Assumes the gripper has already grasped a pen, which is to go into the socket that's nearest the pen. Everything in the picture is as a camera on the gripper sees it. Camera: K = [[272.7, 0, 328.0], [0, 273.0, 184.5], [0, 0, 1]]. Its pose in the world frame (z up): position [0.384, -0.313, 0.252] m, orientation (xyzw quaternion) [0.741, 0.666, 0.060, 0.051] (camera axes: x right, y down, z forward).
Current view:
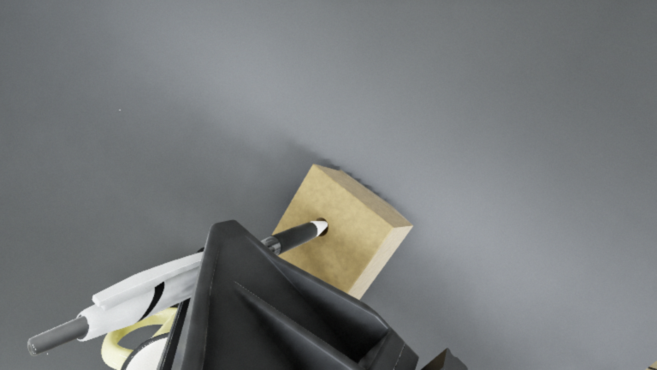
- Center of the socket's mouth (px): x=320, y=226
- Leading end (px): x=325, y=224
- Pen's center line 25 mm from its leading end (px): x=304, y=232
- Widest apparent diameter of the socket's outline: 19 px
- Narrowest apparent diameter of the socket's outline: 15 px
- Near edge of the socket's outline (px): x=328, y=226
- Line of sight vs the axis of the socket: 34.2°
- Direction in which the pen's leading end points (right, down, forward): [0.48, -0.08, 0.87]
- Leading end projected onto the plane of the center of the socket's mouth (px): x=327, y=224
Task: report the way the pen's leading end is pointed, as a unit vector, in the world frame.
[0.11, 0.49, -0.87]
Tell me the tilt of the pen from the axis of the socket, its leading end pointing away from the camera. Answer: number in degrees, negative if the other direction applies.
2.8
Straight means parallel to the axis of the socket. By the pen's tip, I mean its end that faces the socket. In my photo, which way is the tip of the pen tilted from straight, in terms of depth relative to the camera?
Away from the camera
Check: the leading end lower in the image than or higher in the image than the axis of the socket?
Higher
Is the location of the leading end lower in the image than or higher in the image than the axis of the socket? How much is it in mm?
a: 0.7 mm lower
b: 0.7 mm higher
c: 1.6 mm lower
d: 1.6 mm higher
d
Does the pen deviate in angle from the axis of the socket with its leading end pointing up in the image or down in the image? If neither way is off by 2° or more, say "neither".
Up
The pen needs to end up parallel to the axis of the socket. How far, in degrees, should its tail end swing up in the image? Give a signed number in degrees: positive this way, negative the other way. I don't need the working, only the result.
10.4
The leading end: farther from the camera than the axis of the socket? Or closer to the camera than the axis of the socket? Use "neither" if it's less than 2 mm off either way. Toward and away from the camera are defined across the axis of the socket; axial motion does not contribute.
Closer
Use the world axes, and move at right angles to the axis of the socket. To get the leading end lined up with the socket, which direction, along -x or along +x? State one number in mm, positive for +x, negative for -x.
2.2
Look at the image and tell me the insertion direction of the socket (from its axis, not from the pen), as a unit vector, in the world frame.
[0.28, 0.53, -0.80]
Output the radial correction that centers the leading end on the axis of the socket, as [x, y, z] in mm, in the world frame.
[2.2, -4.7, -2.4]
